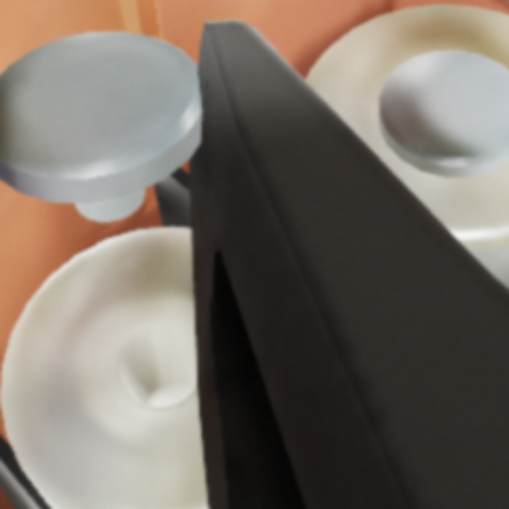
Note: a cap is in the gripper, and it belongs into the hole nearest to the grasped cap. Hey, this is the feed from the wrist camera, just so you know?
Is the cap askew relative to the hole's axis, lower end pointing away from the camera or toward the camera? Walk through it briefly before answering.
Lower end at (110, 196)
10 mm back along its center line: (87, 89)
If it were straight, that would be at (87, 115)
The difference has a component of 27.2 px away from the camera
At about 11.72 px/mm, that's 27.2 / 11.72 = 2.3 mm
Its tail end leans asin(2.3 / 10) = 13° that way, so its lower end points toward the camera
=> toward
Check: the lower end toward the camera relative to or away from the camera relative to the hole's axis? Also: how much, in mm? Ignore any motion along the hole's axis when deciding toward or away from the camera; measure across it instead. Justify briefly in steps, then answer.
Lower end at (110, 196), hole at (159, 365)
Gap along the axis ≈ 34.0 mm
Pushed straight in, it lands at (160, 382)
Its miss has a component of 16.5 px toward the camera
Scale that way ≈ 9.44 px/mm
Offset = 16.5 / 9.44 = 1.7 mm
=> 1.7 mm toward
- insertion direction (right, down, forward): [0.16, 0.57, 0.81]
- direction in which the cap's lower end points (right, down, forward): [0.16, 0.75, 0.65]
